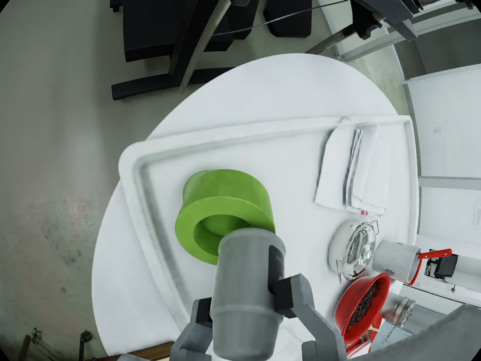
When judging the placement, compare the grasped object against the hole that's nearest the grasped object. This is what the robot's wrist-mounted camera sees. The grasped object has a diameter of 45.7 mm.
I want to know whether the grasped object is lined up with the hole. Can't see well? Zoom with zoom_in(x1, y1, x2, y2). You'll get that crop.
zoom_in(180, 151, 390, 361)
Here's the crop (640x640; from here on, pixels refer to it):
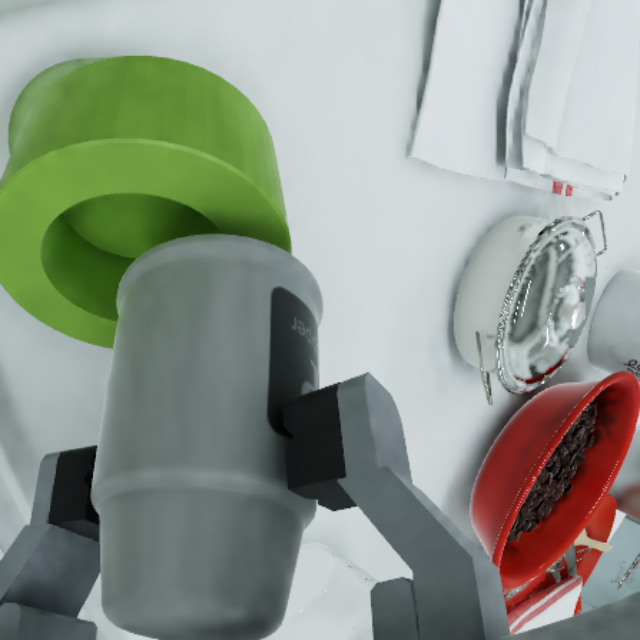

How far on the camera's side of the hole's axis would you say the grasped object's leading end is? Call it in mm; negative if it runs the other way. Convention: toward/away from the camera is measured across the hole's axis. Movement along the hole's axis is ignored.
1.6

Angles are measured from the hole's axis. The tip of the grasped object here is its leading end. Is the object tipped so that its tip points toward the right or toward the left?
Its tip points toward the right.

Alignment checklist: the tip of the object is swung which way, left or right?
right

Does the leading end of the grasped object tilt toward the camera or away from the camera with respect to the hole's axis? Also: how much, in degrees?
1 deg away
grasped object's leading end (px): [219, 305]
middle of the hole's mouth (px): [136, 265]
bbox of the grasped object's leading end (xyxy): [118, 231, 321, 363]
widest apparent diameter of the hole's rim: 193 px
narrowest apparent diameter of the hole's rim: 130 px
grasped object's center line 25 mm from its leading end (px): [212, 399]
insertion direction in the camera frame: [0.01, -0.51, 0.86]
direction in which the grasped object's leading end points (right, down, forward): [0.10, -0.49, 0.87]

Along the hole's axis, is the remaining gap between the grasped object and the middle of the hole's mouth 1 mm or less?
no
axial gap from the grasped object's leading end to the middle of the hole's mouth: 13.1 mm
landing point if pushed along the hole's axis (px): [218, 263]
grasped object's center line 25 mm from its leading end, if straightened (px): [223, 401]
